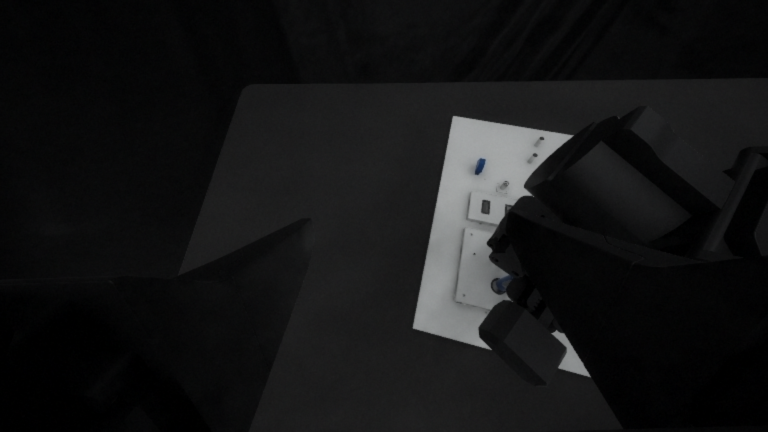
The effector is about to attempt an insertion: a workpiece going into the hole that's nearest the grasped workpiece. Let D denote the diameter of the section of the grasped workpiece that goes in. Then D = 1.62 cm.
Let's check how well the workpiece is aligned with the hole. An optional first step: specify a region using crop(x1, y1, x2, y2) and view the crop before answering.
crop(440, 230, 540, 330)
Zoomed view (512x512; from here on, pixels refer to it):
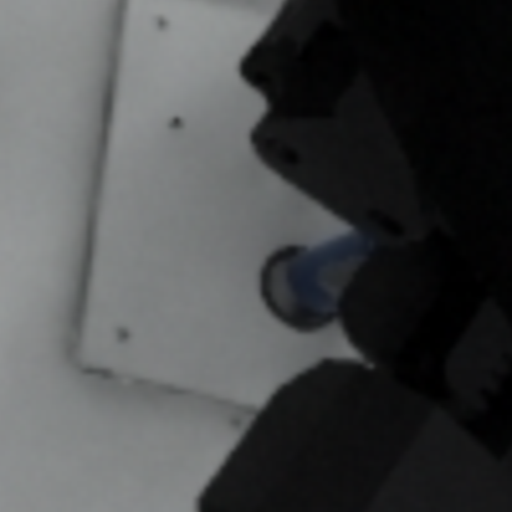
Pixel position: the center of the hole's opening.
(301, 288)
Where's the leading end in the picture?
(317, 281)
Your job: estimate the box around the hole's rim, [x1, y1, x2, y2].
[269, 256, 333, 321]
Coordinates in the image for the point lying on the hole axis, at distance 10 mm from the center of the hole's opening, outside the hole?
(316, 283)
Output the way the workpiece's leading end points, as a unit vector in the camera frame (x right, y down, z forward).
[0.04, 0.41, 0.91]
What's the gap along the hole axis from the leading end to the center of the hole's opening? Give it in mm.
Unclear from this far: about 0 to 21 mm. A closer look would help.
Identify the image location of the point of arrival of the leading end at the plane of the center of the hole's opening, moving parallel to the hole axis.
(314, 282)
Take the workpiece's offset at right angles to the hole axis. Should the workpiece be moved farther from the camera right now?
No
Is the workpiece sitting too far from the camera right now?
Yes
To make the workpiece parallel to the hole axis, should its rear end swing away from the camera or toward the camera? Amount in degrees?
Unclear from this view: somewhere between 15.0 degrees toward and 33.0 degrees away. A closer look or another angle would help.
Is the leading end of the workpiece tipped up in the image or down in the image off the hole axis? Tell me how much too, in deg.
Can't tell exactly from this view: probably between 32.0 degrees up and 16.0 degrees down. I'd look again from closer, or from another side.
